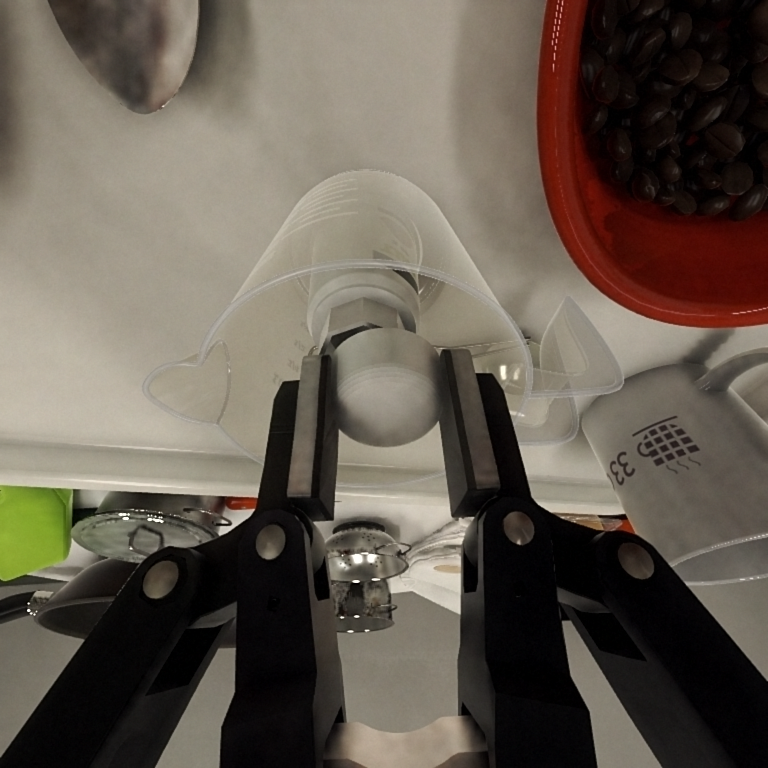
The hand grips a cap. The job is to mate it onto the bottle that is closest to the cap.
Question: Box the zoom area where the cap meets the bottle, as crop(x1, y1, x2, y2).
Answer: crop(270, 250, 480, 460)
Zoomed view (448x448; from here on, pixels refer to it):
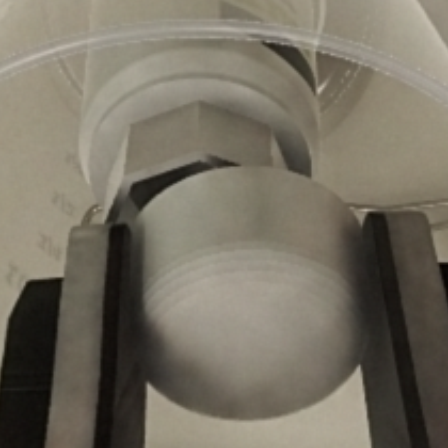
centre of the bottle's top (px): [199, 231]
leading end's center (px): [245, 268]
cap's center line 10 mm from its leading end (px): [248, 322]
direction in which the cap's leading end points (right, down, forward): [-0.03, -0.68, 0.73]
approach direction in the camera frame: [-0.03, -0.72, 0.69]
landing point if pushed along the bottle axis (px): [244, 241]
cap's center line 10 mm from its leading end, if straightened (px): [247, 326]
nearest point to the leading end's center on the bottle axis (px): [199, 258]

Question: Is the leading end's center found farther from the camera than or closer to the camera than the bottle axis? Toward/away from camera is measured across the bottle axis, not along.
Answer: farther

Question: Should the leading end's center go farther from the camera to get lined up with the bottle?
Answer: no

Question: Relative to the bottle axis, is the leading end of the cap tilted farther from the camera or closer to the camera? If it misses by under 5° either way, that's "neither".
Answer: neither

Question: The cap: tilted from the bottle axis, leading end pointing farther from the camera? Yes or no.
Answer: yes

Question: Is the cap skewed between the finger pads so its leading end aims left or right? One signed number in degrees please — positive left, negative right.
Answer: 0
